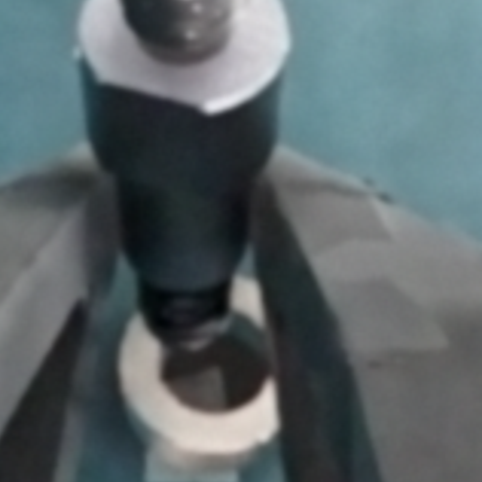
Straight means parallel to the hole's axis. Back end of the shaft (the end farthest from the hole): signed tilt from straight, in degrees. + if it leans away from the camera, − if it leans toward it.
6.2°
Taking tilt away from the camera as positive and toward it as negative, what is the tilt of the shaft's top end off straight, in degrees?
+6.2°
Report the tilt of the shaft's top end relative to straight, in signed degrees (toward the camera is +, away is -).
-6.2°
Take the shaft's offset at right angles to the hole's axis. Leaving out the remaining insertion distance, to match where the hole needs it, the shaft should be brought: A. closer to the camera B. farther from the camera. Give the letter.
A
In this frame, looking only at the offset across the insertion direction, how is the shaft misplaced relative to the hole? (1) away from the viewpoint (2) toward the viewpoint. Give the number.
1
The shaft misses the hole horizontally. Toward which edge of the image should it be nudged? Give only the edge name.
right
